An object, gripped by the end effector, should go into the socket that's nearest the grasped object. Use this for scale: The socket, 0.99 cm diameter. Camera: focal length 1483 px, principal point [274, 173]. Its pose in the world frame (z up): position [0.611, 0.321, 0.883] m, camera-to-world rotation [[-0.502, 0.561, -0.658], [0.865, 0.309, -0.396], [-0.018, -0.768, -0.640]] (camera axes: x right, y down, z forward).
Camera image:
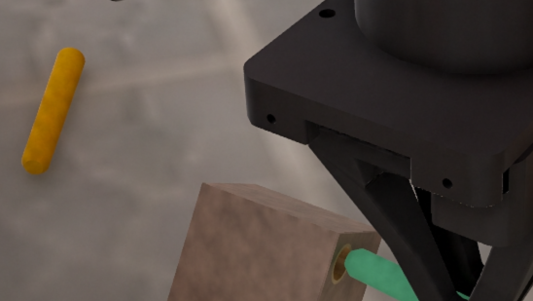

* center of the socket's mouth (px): [341, 263]
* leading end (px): [349, 258]
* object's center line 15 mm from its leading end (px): [394, 280]
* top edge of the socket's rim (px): [347, 247]
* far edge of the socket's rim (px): [347, 265]
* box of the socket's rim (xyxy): [333, 247, 349, 280]
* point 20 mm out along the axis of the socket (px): [405, 288]
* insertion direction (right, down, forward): [-0.86, -0.31, 0.40]
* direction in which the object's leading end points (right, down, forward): [-0.81, -0.37, 0.46]
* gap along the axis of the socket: 1.1 mm
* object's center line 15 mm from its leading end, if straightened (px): [397, 276]
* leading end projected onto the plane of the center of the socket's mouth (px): [346, 257]
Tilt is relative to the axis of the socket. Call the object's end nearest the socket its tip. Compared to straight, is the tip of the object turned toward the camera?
No
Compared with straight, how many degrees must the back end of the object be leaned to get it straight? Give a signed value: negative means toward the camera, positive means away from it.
+4°
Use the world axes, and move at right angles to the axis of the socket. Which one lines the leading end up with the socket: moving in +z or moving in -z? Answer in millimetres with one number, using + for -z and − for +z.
+0.2
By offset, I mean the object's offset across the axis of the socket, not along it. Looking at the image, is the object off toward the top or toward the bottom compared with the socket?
It's off toward the top of the image.
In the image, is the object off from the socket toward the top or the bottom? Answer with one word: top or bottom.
top
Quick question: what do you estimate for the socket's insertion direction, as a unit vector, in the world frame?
[0.00, -1.00, 0.00]
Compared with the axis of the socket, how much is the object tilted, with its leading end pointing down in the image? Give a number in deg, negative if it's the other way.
-5
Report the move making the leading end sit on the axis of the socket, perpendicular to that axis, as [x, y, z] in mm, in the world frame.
[2.7, 0.0, -0.2]
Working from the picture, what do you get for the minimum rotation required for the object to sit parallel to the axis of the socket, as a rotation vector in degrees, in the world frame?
[0, 0, 6]
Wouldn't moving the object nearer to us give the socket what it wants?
Yes
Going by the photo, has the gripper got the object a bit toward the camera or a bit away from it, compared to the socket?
A bit away from the camera, 1.7 mm.
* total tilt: 6 degrees
